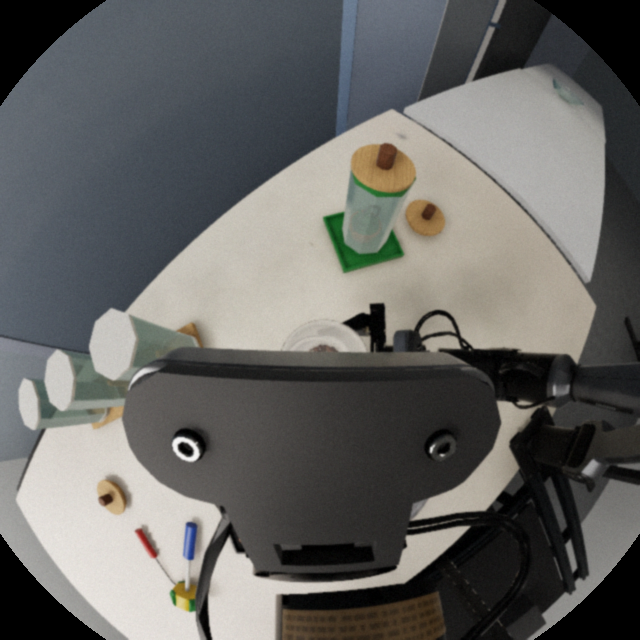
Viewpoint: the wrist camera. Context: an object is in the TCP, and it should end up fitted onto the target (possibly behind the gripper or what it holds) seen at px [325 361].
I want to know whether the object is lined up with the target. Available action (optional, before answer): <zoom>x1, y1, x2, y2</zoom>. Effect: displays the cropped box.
<zoom>250, 320, 370, 440</zoom>
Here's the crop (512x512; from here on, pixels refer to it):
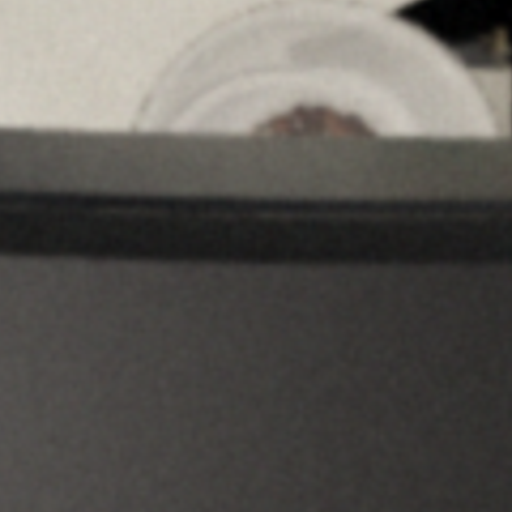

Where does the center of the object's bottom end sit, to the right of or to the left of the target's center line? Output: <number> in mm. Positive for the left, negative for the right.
8.2

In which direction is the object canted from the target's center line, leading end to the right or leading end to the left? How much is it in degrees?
Hard to tell from this view: probably between 62 deg left and 9 deg right. I'd look again from closer, or from another side.

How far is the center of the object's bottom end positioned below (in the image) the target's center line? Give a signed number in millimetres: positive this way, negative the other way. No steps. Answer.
4.6

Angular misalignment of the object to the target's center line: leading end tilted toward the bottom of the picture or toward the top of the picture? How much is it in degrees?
Hard to tell from this view: somewhere between 19 deg up and 52 deg down. I'd look again from closer, or from another side.
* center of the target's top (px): (322, 176)
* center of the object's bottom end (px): (277, 199)
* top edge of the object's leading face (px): (278, 65)
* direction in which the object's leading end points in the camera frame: [-0.06, 0.06, 1.00]

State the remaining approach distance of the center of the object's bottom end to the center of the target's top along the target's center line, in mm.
Can't tell exactly from nearly end-on: roughly 0 to 17 mm. A side view would settle it.
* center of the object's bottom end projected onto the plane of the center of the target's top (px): (278, 200)
